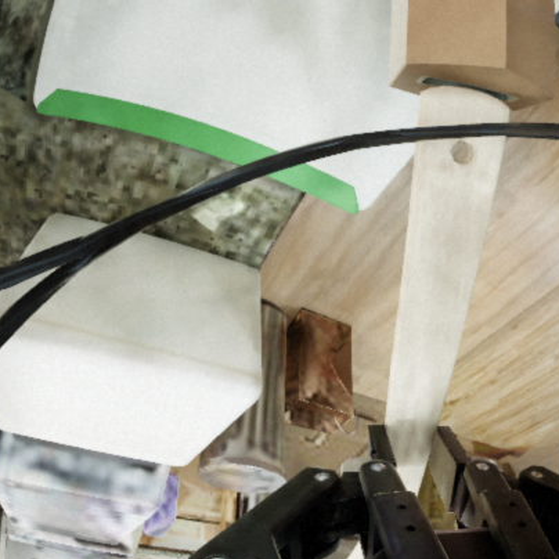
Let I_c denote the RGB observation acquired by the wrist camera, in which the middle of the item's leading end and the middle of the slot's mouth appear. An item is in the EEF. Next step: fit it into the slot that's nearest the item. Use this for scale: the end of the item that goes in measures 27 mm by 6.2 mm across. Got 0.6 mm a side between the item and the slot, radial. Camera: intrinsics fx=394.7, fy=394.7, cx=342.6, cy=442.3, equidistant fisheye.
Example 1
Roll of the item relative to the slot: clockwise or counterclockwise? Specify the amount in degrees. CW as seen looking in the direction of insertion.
0°
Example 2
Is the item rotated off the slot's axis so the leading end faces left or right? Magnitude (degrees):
3° right
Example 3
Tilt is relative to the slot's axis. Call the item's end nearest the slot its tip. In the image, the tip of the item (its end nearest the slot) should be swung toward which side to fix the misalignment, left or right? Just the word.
left
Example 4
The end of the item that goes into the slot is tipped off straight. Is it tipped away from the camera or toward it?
toward
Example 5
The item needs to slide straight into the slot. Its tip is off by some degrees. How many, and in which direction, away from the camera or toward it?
7 degrees, toward the camera.
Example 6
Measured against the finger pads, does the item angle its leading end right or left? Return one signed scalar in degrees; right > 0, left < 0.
2
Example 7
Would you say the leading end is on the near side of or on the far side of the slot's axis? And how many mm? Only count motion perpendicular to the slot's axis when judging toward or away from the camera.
6 mm to the near side
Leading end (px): [468, 89]
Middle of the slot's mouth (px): [468, 88]
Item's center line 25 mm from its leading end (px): [459, 164]
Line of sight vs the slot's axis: 72°
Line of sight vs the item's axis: 79°
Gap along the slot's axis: 2 mm
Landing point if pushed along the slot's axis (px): [468, 83]
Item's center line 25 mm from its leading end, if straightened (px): [463, 164]
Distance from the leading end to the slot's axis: 6 mm
